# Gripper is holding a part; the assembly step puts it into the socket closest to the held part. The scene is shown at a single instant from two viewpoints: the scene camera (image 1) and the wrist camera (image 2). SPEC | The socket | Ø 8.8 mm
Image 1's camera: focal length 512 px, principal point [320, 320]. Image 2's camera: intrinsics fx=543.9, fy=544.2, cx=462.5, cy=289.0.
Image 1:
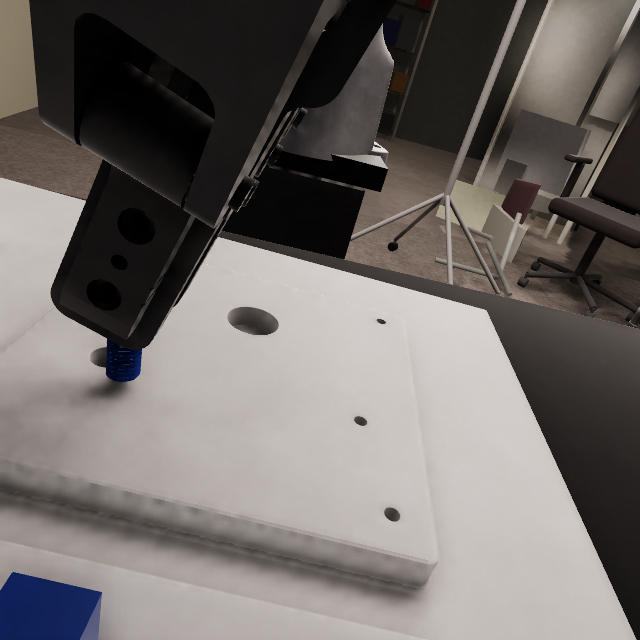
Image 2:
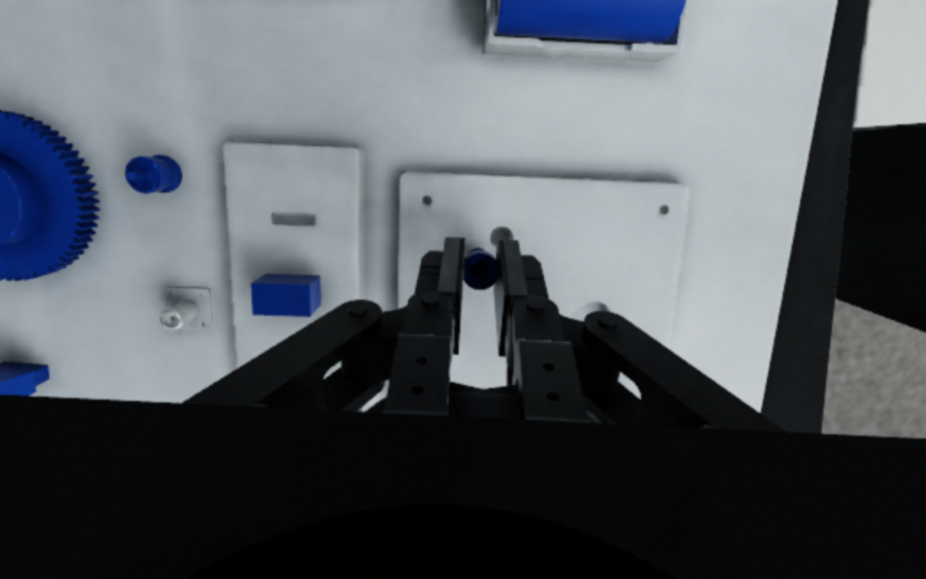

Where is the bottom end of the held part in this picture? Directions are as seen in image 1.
[123, 373]

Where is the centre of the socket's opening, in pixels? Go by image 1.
[108, 356]

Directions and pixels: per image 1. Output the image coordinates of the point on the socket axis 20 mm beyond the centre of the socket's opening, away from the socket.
[112, 291]

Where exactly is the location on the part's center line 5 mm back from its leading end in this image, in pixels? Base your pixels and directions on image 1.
[124, 356]

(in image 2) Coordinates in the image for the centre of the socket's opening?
[501, 238]

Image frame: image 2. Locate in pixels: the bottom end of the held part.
[477, 258]

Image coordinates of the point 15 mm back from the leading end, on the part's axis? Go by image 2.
[479, 265]

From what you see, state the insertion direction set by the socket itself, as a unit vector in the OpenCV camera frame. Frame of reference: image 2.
[-0.02, -0.24, 0.97]

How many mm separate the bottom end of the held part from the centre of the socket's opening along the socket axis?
3.3 mm

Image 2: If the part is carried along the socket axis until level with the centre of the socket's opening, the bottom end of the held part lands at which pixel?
[477, 256]

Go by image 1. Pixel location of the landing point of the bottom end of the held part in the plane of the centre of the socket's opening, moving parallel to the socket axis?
[122, 383]

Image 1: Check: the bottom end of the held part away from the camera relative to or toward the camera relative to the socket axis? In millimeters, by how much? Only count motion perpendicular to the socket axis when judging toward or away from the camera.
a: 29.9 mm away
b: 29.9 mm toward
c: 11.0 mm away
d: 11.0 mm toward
d

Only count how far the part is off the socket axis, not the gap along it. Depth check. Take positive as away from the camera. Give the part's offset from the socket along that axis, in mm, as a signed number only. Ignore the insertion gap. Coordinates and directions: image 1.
-11.0

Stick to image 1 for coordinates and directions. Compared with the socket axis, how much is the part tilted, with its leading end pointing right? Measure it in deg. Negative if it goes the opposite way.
1.5

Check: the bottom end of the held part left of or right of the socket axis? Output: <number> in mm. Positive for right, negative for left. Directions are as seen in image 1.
3.9

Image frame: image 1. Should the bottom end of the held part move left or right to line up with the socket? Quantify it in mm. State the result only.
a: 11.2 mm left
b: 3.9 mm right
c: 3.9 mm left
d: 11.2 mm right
c

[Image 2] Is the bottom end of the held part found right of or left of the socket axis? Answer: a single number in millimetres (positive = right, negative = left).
-9.2

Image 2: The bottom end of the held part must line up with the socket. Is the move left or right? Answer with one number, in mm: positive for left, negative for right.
-9.2
